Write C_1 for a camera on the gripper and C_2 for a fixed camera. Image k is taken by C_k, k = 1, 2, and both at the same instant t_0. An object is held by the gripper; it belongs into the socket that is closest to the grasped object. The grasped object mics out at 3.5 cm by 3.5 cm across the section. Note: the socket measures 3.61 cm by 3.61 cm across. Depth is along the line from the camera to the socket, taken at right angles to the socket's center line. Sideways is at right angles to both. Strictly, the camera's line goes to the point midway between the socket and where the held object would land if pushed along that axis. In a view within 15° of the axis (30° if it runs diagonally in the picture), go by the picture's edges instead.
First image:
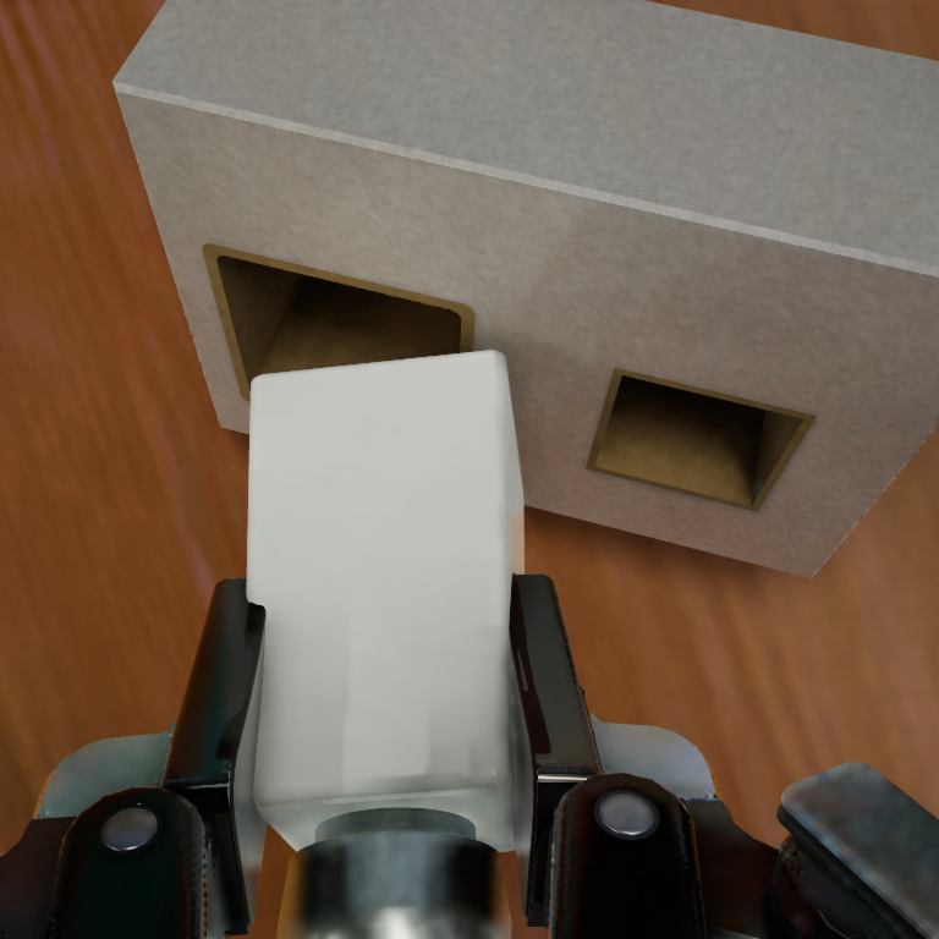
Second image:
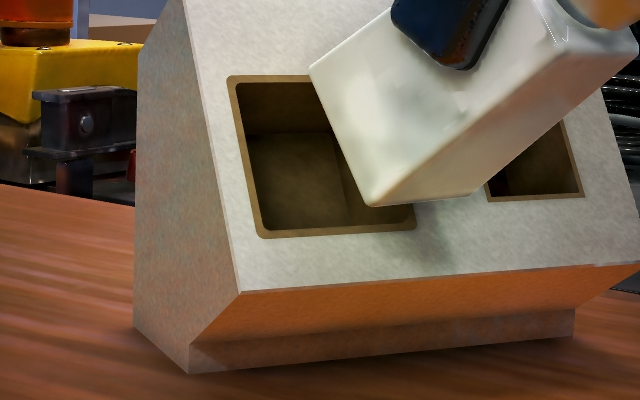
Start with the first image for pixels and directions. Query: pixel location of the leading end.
[397, 435]
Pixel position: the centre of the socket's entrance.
[344, 359]
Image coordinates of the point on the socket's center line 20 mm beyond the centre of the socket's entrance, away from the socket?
[300, 466]
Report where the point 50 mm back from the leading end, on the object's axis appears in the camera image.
[396, 766]
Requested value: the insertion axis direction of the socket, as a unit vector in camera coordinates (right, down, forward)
[0.26, -0.83, 0.49]
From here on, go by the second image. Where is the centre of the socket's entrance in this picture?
[322, 153]
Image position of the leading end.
[388, 135]
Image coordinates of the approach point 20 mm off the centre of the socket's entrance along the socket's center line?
[357, 114]
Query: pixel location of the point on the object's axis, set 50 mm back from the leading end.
[547, 10]
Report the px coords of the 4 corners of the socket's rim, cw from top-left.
[234, 82], [375, 81], [409, 222], [264, 231]
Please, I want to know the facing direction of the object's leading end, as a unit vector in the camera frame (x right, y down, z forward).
[-0.60, 0.47, 0.65]
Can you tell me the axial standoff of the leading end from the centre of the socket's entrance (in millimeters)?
10.5 mm
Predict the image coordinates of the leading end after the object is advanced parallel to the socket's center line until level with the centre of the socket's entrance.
[369, 154]
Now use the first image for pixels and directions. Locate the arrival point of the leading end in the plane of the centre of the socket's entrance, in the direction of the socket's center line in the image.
[417, 380]
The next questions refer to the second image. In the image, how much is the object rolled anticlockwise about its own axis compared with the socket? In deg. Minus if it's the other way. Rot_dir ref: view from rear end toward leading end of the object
10
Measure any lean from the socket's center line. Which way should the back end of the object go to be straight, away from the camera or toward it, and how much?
Toward the camera, 17 degrees.
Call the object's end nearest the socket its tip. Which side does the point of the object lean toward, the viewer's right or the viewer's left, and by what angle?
The viewer's left, 6°
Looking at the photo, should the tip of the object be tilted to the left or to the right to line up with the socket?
To the right.
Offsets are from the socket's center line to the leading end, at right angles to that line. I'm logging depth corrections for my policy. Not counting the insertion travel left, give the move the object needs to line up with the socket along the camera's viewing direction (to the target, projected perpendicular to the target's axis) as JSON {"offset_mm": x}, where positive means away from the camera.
{"offset_mm": -8.6}
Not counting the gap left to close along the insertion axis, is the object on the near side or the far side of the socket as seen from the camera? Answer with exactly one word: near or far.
far
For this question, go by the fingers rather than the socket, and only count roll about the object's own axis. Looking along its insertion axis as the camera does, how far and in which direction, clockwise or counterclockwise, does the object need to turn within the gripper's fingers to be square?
It needs to turn 9° clockwise in the fingers.
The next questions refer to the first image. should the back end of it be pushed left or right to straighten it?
left
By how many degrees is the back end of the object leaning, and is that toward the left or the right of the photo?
15°, toward the right.
